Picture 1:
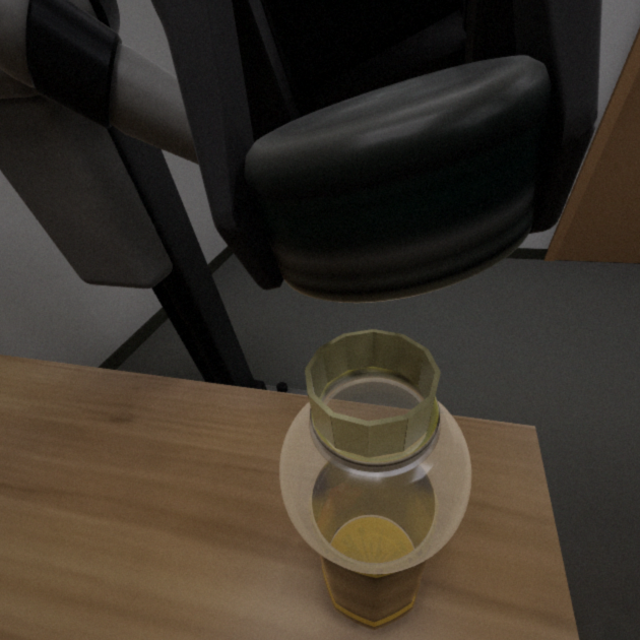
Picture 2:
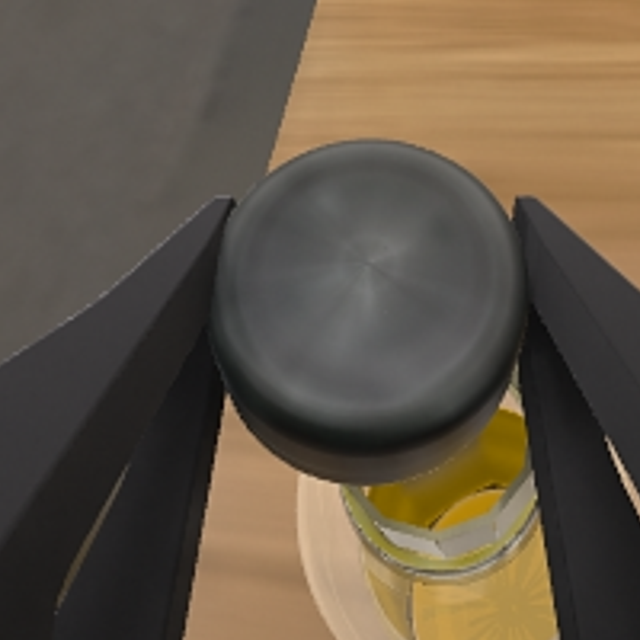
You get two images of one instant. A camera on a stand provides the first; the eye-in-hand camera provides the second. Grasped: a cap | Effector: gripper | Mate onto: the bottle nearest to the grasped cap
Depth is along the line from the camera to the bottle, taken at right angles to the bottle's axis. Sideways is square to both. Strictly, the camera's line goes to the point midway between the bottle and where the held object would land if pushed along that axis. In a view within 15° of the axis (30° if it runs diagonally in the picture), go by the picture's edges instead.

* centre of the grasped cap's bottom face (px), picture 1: (395, 236)
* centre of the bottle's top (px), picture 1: (371, 370)
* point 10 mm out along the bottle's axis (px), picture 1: (371, 341)
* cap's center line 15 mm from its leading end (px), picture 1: (381, 128)
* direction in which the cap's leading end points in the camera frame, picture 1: [0.24, 0.67, 0.70]
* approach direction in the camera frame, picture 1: [0.06, 0.67, 0.74]
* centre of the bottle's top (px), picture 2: (433, 419)
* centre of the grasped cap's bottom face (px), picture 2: (369, 321)
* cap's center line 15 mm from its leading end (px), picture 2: (368, 274)
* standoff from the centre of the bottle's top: 35.4 mm
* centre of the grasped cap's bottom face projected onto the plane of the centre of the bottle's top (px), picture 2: (408, 404)
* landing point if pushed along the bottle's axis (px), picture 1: (387, 378)
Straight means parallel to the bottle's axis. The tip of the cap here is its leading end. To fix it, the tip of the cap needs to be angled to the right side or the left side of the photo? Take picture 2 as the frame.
It needs to be angled to the right side.
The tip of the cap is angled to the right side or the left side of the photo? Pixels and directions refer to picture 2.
It is angled to the left side.
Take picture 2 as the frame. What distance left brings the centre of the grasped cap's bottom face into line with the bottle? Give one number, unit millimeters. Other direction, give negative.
-2.9
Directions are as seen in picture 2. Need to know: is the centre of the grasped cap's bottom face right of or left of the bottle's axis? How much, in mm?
left, 2.9 mm
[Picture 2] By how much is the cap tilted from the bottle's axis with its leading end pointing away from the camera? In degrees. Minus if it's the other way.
5
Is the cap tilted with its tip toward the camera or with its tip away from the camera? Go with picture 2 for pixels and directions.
It's tilted 5° with its tip away from the camera.
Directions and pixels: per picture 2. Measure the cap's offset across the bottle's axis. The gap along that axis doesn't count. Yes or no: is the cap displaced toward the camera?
No
